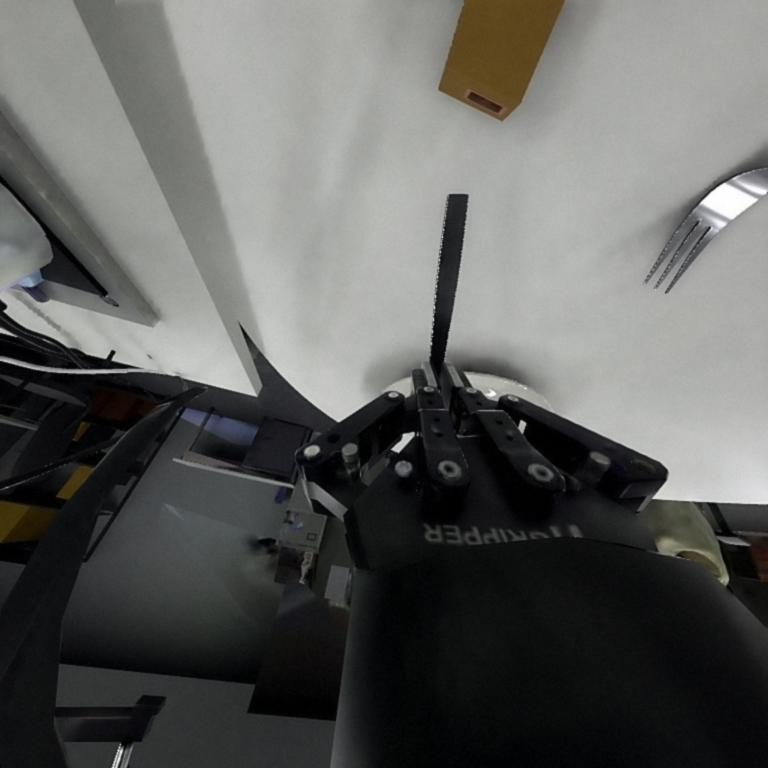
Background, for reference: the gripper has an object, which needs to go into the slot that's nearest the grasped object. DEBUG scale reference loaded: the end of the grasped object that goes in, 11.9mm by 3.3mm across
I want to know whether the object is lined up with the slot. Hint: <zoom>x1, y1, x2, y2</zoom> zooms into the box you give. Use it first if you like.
<zoom>360, 30, 640, 310</zoom>
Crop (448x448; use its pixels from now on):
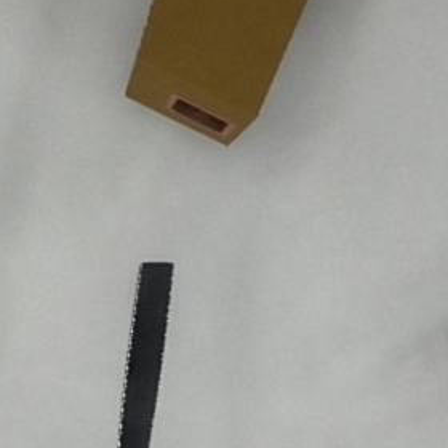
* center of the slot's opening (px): (199, 116)
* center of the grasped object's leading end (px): (156, 263)
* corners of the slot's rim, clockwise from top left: (177, 97), (229, 123), (220, 133), (170, 109)
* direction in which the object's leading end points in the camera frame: [0.01, -0.88, -0.48]
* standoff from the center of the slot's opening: 31 mm
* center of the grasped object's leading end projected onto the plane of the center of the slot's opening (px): (212, 120)
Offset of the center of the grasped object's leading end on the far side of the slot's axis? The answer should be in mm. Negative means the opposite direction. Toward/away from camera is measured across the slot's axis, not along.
0
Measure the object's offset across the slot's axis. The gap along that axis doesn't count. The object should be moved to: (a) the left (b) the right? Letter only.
a
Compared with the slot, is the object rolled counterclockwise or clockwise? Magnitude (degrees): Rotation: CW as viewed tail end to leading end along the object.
counterclockwise, 0.4°
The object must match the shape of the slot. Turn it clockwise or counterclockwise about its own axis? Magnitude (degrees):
clockwise, 0.4°
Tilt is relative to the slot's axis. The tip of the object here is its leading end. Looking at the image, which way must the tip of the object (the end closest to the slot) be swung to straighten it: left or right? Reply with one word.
right
